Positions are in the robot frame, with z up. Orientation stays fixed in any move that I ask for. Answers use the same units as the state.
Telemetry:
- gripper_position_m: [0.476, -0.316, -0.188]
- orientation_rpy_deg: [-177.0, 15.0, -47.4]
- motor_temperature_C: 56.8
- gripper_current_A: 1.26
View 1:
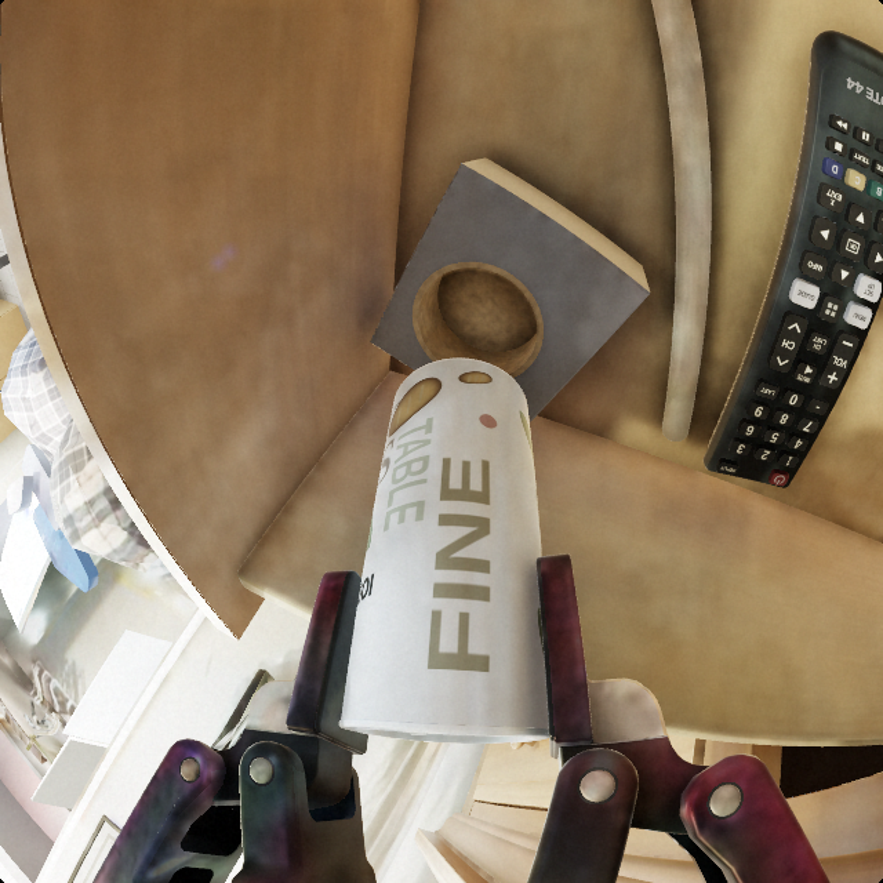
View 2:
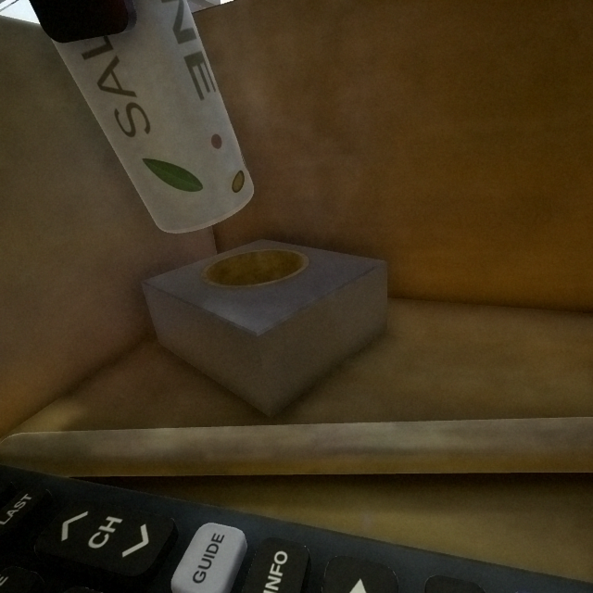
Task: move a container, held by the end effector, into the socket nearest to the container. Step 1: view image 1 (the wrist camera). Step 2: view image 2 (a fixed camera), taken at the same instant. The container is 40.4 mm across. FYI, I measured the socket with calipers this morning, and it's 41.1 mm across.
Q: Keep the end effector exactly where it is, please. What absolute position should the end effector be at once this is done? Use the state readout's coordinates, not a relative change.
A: [0.476, -0.316, -0.188]
